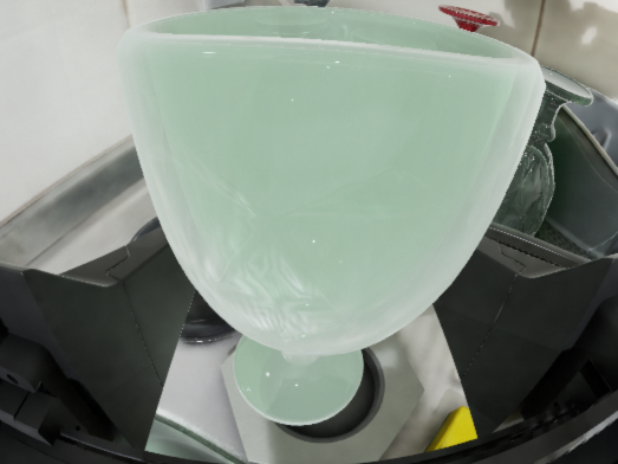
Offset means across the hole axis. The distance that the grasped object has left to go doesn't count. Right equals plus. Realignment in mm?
16.0 mm

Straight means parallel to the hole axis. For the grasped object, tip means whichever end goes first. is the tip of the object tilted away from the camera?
no

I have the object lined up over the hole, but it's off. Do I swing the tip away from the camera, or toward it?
Away from the camera.
